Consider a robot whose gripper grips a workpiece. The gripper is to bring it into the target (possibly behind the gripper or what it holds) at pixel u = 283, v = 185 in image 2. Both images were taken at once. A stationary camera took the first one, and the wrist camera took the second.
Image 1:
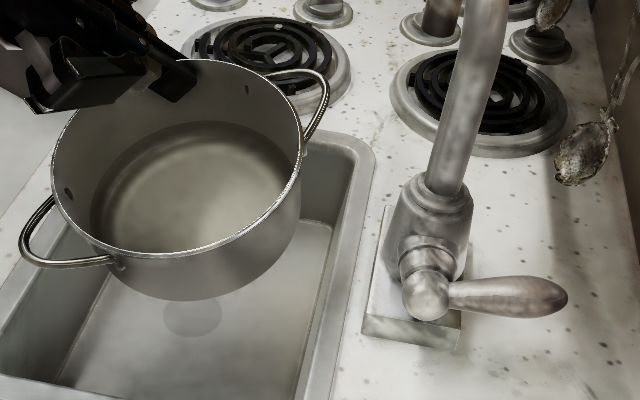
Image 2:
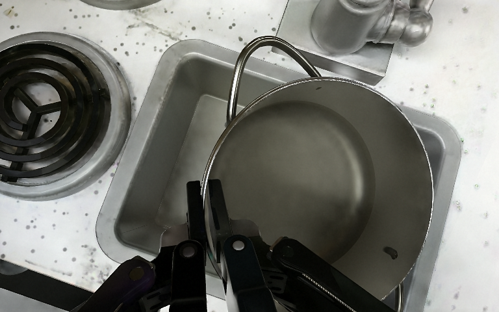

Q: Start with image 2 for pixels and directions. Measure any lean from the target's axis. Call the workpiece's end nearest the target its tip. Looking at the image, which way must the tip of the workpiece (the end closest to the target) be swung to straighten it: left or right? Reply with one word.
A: right
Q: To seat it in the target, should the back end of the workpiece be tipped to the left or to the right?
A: left
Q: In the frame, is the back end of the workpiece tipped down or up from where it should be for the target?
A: down
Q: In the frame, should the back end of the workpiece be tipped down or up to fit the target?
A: up
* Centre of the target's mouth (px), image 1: (201, 239)
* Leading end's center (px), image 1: (199, 216)
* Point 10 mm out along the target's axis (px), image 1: (201, 227)
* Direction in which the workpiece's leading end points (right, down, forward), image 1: [0.06, 0.58, 0.81]
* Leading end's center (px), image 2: (288, 186)
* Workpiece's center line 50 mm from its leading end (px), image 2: (318, 199)
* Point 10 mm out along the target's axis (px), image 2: (285, 185)
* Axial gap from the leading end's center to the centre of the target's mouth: 19.4 mm
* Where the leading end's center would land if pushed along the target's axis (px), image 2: (284, 186)
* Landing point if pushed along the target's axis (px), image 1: (200, 240)
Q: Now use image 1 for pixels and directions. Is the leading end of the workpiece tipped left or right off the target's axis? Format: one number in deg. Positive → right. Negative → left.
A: 10
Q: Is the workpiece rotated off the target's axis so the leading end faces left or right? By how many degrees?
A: Right, 10 degrees
